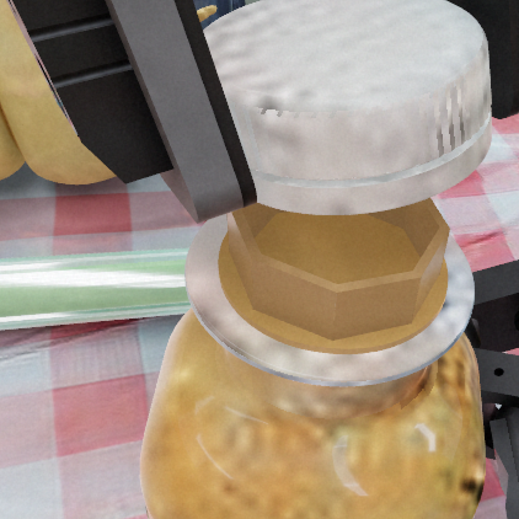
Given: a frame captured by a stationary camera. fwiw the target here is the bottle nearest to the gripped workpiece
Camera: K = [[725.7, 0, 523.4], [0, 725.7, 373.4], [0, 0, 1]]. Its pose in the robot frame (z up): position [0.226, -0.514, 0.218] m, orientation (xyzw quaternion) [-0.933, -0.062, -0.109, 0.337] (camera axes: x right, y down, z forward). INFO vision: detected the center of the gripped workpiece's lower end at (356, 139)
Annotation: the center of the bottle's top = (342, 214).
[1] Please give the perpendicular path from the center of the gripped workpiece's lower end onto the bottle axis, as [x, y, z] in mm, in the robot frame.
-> [-0.7, -3.1, 0.0]

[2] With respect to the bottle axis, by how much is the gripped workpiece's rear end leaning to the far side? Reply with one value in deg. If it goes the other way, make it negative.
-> 6

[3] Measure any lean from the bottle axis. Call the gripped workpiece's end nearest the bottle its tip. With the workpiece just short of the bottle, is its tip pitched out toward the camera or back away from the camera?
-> Out toward the camera

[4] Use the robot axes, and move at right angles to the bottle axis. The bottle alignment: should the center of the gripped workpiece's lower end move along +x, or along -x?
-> -x

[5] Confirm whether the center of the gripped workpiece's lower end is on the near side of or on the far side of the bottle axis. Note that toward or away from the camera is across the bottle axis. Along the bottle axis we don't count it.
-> far side

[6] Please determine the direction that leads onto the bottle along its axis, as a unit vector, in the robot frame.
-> [0.00, 0.00, -1.00]

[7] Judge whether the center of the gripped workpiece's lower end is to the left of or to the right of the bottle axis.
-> right

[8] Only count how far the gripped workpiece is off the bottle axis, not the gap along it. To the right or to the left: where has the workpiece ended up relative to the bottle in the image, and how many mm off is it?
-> To the right, 1.2 mm
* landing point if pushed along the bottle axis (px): (351, 201)
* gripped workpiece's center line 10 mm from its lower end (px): (343, 63)

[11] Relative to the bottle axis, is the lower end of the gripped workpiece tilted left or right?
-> right

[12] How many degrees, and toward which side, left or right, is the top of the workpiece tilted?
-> 13 degrees, left
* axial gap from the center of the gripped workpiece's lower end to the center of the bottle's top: 10.3 mm

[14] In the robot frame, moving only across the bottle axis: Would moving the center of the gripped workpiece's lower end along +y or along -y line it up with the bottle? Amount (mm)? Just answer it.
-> -y, 3.1 mm
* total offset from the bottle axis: 3.2 mm
